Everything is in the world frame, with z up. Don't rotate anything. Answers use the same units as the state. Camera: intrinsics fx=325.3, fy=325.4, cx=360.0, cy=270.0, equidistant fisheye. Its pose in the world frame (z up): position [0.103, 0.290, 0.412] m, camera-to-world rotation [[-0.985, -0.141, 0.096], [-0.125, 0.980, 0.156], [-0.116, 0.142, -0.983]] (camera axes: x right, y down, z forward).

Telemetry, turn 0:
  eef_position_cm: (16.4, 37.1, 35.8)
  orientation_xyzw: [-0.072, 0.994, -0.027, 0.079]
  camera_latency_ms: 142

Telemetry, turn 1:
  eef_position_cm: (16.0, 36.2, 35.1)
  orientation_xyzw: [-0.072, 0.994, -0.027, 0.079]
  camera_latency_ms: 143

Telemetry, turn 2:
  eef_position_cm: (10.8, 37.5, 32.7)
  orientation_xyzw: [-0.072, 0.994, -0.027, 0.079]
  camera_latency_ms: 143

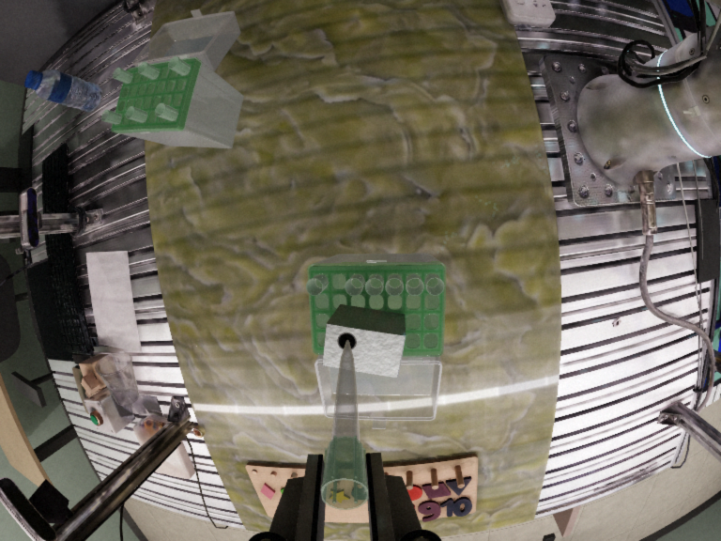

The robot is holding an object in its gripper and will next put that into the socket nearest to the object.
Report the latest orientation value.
[-0.072, 0.994, -0.027, 0.079]

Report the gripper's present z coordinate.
32.7 cm

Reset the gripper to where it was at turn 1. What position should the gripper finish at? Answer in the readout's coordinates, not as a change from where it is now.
(16.0, 36.2, 35.1)

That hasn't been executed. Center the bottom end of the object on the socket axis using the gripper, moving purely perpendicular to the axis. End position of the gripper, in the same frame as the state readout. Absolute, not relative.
(10.9, 37.7, 32.7)
